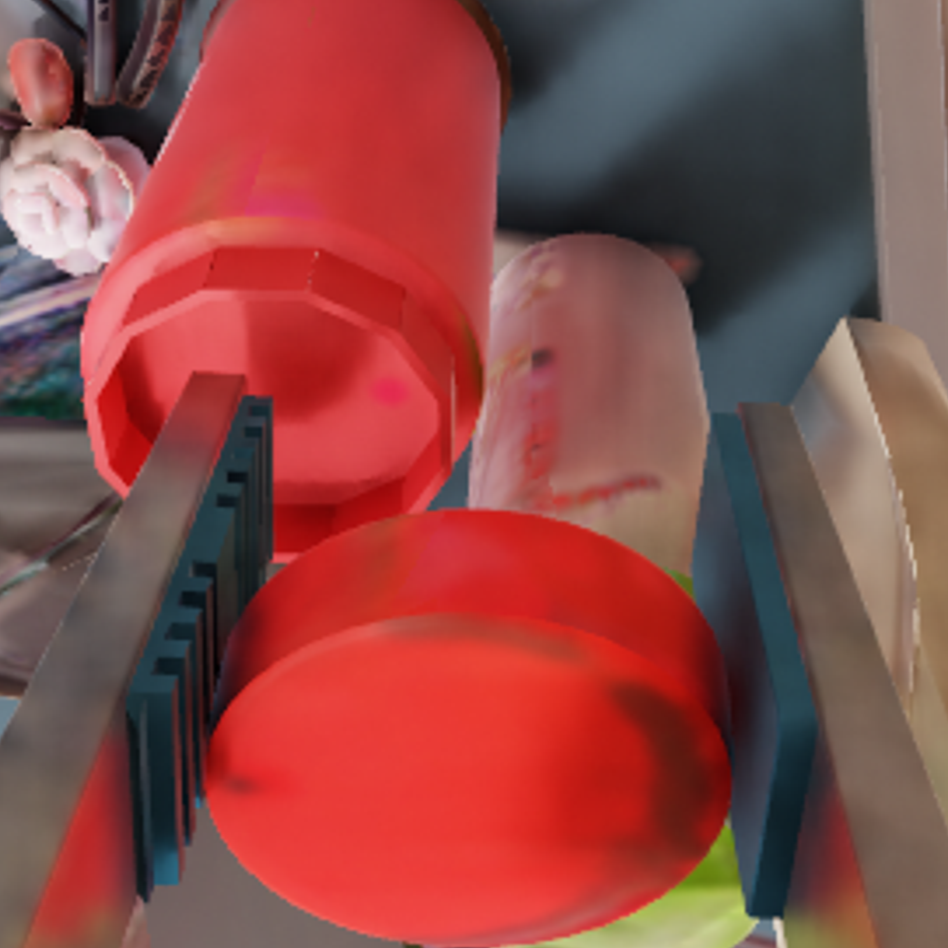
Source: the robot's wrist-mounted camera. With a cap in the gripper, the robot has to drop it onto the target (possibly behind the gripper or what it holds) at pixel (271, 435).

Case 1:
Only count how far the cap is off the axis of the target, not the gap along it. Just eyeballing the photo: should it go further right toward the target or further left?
It should go further left.
